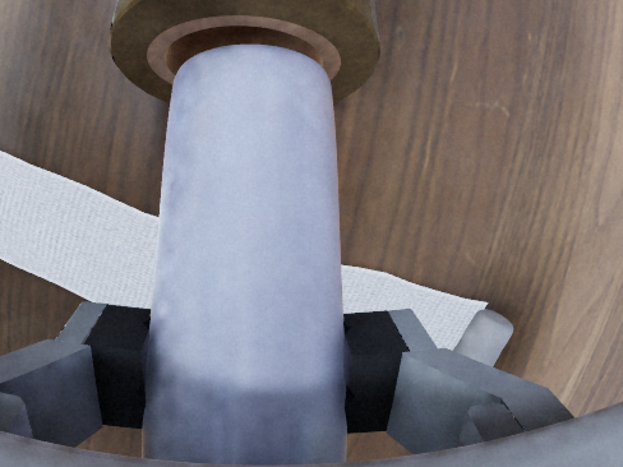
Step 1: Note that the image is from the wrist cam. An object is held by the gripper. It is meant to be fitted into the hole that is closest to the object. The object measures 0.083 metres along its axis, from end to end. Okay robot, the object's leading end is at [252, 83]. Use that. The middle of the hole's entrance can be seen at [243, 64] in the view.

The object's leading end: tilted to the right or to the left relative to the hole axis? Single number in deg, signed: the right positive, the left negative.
-1
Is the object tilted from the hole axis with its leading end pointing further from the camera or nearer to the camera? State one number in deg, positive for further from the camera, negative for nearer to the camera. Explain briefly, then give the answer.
If it were straight, the object would be seen about 62° from end-on
It's seen about 56° from end-on
Its back end leans 62 - 56 = 6° nearer to the camera, so its leading end points further from the camera
Answer: 6
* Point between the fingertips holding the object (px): [246, 339]
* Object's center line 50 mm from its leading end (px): [247, 313]
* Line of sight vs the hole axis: 60°
